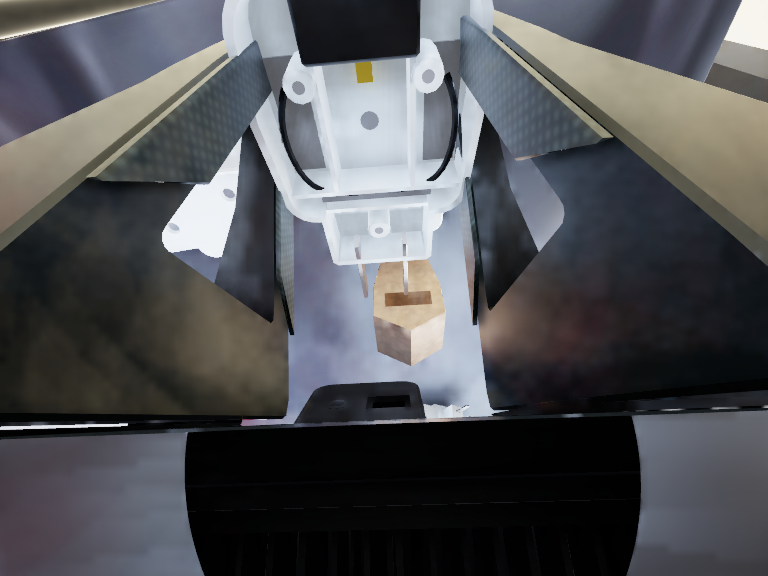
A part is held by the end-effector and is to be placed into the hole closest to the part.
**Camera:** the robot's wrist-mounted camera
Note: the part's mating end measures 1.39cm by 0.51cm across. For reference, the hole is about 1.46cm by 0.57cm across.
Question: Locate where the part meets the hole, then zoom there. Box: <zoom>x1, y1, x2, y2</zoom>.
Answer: <zoom>320, 140, 520, 340</zoom>
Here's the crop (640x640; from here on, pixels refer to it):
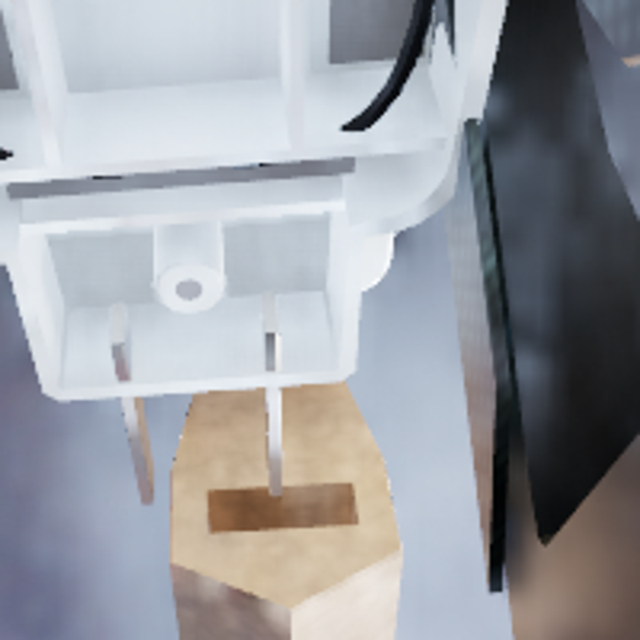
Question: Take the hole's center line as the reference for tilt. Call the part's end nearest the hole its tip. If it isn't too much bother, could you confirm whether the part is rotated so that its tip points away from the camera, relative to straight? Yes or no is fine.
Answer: Yes
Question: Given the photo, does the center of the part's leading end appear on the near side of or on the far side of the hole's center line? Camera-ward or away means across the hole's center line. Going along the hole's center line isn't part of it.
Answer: Far side
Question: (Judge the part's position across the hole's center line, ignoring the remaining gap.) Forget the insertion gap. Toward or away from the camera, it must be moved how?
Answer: Toward the camera
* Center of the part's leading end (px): [211, 481]
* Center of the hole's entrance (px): [281, 507]
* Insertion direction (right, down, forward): [0.06, 0.70, 0.71]
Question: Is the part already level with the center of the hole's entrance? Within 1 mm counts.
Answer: Yes
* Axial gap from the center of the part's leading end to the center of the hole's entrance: 1.0 mm
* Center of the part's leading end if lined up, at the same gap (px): [280, 500]
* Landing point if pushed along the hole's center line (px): [211, 488]
